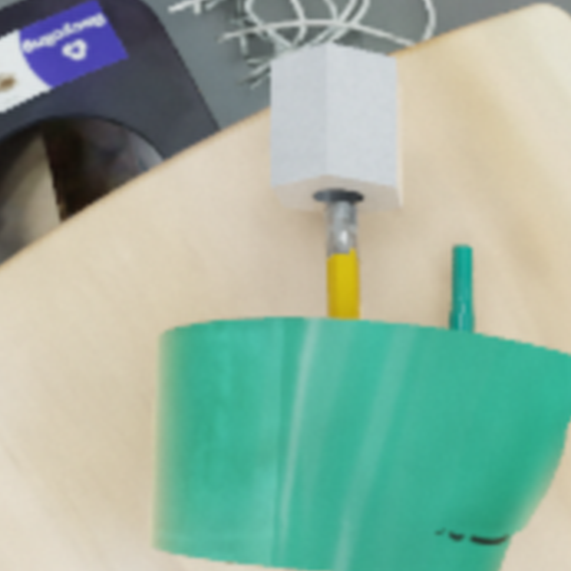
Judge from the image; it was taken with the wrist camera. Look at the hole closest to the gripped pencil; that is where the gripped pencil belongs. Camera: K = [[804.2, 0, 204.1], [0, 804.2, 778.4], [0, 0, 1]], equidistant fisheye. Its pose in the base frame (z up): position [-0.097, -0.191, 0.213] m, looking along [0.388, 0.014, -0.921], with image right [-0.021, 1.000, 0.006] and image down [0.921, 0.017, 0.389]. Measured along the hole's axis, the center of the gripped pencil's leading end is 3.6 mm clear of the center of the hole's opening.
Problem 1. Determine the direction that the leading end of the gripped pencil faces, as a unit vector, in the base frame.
[-0.96, 0.00, -0.29]
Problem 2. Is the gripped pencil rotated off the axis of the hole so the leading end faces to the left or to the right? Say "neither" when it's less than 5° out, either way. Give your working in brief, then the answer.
Leading end at (340, 210)
20 mm back along its center line: (344, 279)
If it were straight, that would be at (339, 288)
The difference has a component of 4.1 px to the right
At about 4.41 px/mm, that's 4.1 / 4.41 = 0.9 mm
Its back end leans asin(0.9 / 20) = 3° that way, so its leading end points to the left
Final answer: neither
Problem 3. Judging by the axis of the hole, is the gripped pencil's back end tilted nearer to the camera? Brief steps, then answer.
If it were straight, the gripped pencil would be seen about 72° from end-on
It's seen about 56° from end-on
Its back end leans 72 - 56 = 16° nearer to the camera, so its leading end points further from the camera
Final answer: yes
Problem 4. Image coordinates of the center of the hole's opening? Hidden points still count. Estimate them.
(337, 196)
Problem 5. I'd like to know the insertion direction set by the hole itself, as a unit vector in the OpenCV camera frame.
[0.02, -0.92, -0.39]
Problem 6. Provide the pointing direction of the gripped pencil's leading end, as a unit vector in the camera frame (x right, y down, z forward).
[0.02, -0.99, -0.11]
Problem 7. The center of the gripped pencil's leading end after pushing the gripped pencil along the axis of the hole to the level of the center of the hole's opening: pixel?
(341, 196)
